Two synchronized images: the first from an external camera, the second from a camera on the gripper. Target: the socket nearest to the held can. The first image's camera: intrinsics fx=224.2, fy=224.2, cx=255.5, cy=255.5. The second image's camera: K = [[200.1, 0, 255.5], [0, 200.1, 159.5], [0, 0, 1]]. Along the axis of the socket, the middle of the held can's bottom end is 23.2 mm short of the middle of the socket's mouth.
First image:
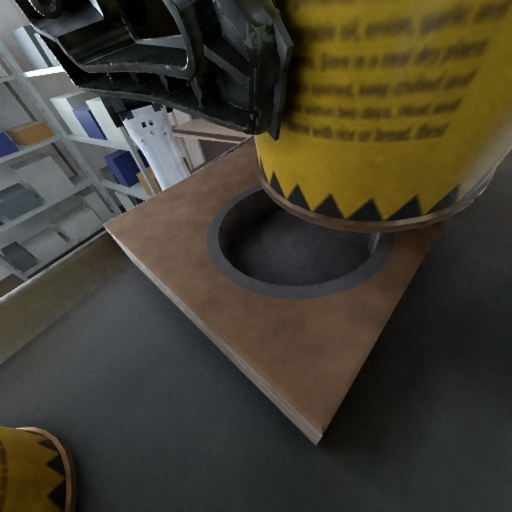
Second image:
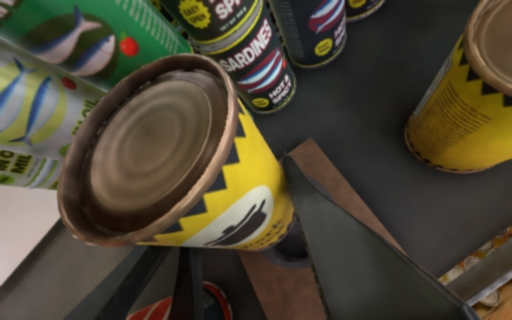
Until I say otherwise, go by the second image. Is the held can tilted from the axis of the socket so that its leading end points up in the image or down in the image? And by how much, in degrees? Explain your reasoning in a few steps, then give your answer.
Leading end at (254, 203)
50 mm back along its center line: (213, 178)
If it were straight, that would be at (203, 197)
The difference has a component of 19.7 px up in the image
At about 2.47 px/mm, that's 19.7 / 2.47 = 8.0 mm
Its rear end leans asin(8.0 / 50) = 9° that way, so its leading end points down in the image
Answer: Down, 9°
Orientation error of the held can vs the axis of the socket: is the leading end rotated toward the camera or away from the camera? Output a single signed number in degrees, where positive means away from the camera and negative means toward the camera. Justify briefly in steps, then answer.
Leading end at (254, 203)
50 mm back along its center line: (213, 178)
If it were straight, that would be at (203, 197)
The difference has a component of 6.7 px toward the camera
At about 1.98 px/mm, that's 6.7 / 1.98 = 3.4 mm
Its rear end leans asin(3.4 / 50) = 4° that way, so its leading end points away from the camera
Answer: 4
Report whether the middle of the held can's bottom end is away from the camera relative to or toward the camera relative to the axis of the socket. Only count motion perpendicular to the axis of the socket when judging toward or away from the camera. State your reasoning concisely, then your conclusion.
The second image: leading end at (254, 203), socket at (289, 217)
The first image: leading end at (358, 154), socket at (293, 222)
Let g be the gap along the axis, d the offset away from the second image's camera, and s the offset downward in the second image
s ≈ -7.3 mm
In the second image it looks 20.7 mm out along the axis: 0.26 g + 0.96 d + 0.09 s = 20.7
In the first image it looks 16.8 mm out along the axis: 0.78 g + 0.19 d + 0.59 s = 16.8
Solving: g = 23.2 mm, d = 16.0 mm
Answer: Away
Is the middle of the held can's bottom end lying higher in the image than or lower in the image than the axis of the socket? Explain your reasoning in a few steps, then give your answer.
Leading end at (254, 203), socket at (289, 217)
Gap along the axis ≈ 23.2 mm
Pushed straight in, it lands at (267, 205)
Its miss has a component of 10.7 px up in the image
Scale that way ≈ 1.46 px/mm
Offset = 10.7 / 1.46 = 7.3 mm
Answer: Higher
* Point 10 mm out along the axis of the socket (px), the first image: (292, 198)
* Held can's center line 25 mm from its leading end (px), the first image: (388, 19)
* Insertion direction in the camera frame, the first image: [0.15, 0.68, 0.72]
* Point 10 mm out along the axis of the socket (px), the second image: (284, 217)
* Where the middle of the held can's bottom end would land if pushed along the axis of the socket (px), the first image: (346, 223)
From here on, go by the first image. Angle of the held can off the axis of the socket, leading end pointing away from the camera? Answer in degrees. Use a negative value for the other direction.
10
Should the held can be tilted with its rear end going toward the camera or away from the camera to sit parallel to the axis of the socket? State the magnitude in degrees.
Away, 10°
